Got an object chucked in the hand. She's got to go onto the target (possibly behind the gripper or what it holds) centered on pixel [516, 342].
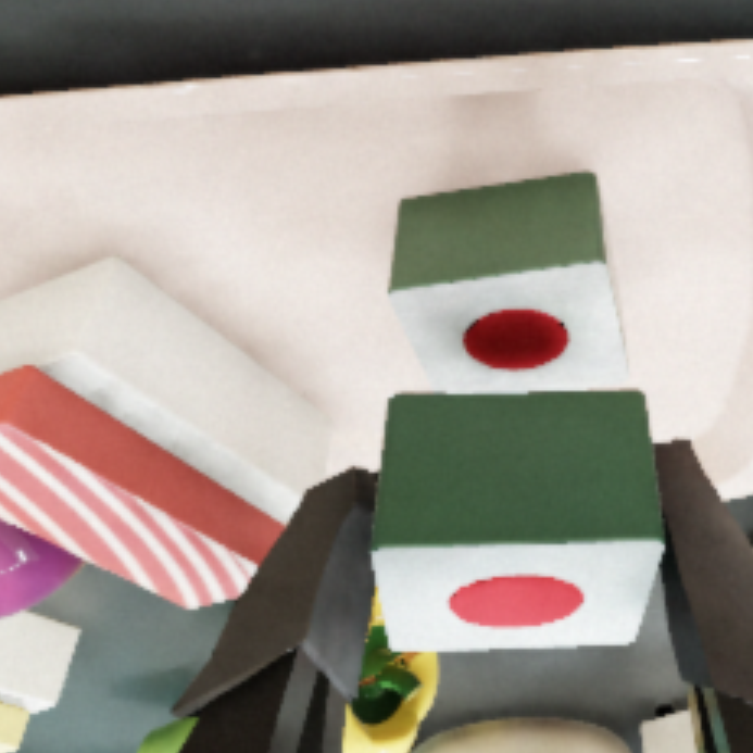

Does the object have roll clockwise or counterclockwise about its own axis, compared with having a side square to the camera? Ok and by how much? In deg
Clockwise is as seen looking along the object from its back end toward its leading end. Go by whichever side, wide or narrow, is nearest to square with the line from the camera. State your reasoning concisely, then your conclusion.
Across its leading end, its midline runs from [395, 454] to [633, 449]
Square to the camera, that would run from [395, 455] to [633, 447]
So it's rolled about 1° clockwise
=> 1° clockwise
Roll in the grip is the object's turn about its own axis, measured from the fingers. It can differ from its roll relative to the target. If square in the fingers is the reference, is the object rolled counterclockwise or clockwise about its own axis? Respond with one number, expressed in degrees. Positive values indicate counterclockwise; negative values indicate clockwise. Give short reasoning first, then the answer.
Across its leading end, its midline runs from [395, 454] to [633, 449]
Square in the fingers, that would run from [397, 461] to [633, 442]
So it's rolled about 7° clockwise
=> -7
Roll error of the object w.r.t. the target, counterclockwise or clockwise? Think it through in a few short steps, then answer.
Across its leading end, its midline runs from [395, 454] to [633, 449]
Matched to the target, that would run from [399, 466] to [633, 436]
So it's rolled about 12° clockwise
=> clockwise
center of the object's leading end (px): [515, 451]
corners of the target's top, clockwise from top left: [382, 293], [607, 261], [632, 384], [439, 410]
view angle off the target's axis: 57°
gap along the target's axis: 21.3 mm
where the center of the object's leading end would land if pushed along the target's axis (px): [514, 332]
